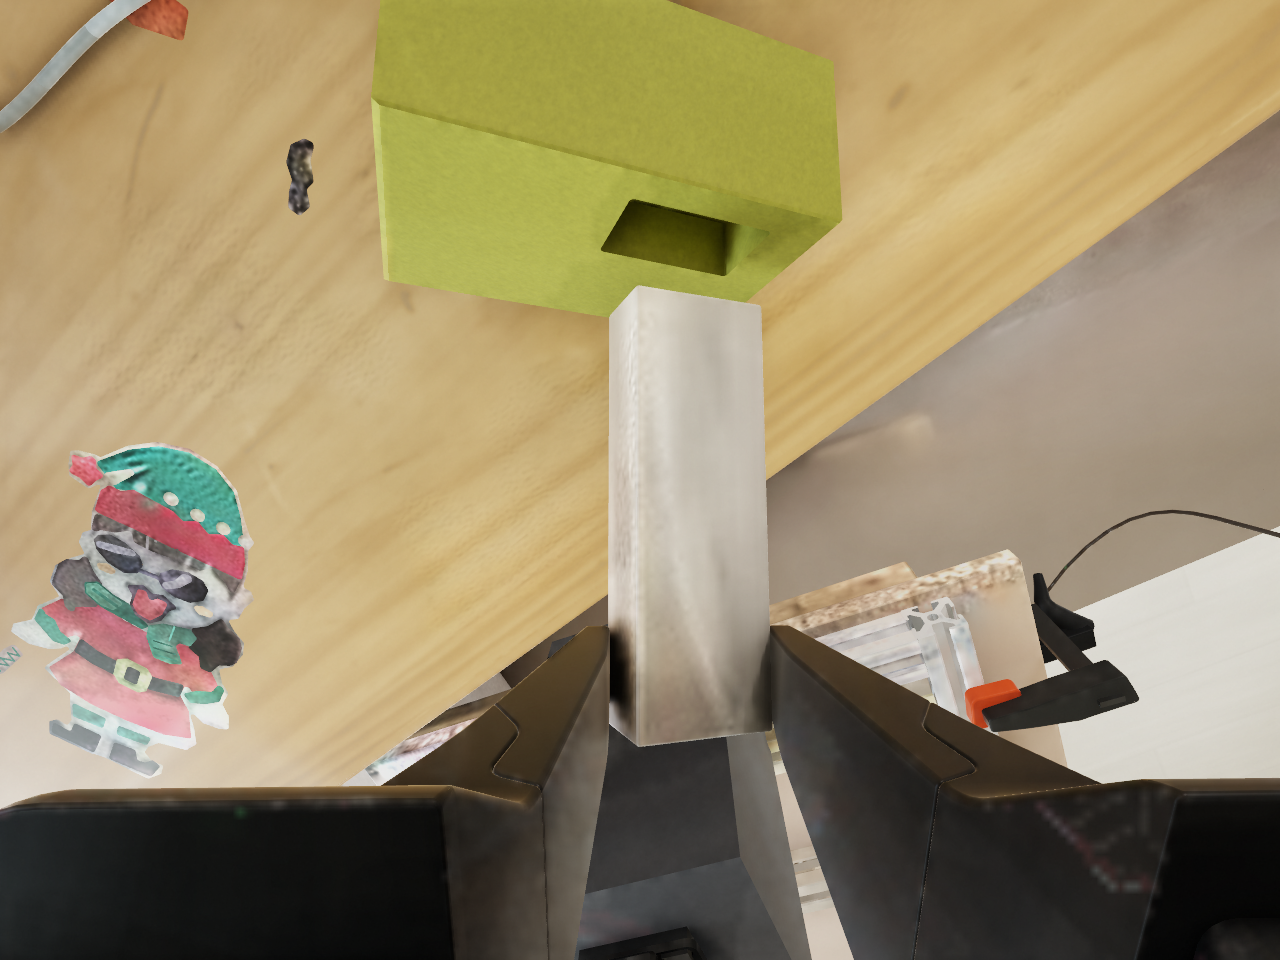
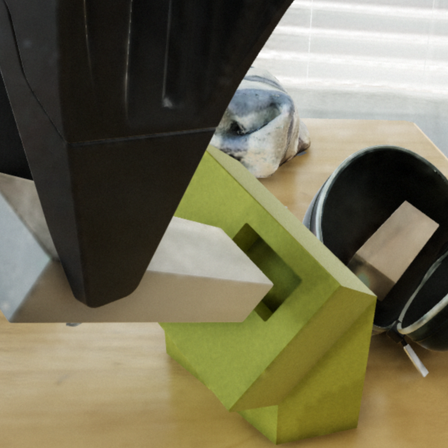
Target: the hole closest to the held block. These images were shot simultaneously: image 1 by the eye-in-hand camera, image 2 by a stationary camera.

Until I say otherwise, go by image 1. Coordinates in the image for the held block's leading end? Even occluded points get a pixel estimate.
x=683, y=309
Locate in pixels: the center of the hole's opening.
x=683, y=241
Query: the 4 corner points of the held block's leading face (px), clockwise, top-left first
x=635, y=283, x=762, y=304, x=723, y=331, x=608, y=314
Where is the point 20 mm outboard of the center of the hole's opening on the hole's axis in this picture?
x=683, y=344
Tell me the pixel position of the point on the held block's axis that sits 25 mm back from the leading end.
x=685, y=442
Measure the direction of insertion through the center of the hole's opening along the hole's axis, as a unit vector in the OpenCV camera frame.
[0.01, -0.98, 0.18]
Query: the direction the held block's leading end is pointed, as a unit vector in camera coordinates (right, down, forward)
[0.00, -0.99, 0.12]
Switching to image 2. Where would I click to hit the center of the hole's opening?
x=255, y=271
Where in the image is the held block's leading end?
x=231, y=274
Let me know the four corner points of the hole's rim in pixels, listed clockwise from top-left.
x=246, y=221, x=302, y=280, x=265, y=323, x=212, y=263
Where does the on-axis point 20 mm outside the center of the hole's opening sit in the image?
x=219, y=261
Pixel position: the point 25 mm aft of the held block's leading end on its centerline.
x=176, y=267
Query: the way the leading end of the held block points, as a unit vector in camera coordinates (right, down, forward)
[0.45, 0.02, 0.89]
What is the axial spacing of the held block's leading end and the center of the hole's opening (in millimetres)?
12.2
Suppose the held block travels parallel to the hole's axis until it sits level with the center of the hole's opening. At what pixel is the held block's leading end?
x=253, y=279
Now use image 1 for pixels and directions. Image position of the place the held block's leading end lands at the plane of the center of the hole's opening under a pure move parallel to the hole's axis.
x=683, y=249
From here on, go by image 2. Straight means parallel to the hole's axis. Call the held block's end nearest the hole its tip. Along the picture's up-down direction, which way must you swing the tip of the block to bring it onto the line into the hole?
Downward
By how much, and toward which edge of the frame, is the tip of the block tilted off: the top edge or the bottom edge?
3° toward the top edge
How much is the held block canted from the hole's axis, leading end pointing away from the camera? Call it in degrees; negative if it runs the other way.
0
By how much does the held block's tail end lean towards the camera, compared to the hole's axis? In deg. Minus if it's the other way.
0
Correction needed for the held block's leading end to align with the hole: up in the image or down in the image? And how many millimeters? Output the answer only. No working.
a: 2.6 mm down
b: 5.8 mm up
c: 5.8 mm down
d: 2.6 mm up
d
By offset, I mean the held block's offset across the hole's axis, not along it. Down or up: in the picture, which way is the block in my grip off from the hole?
down
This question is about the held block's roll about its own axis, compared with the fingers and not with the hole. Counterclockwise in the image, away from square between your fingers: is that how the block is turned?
No
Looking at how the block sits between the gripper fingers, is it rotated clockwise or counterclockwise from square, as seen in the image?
Clockwise
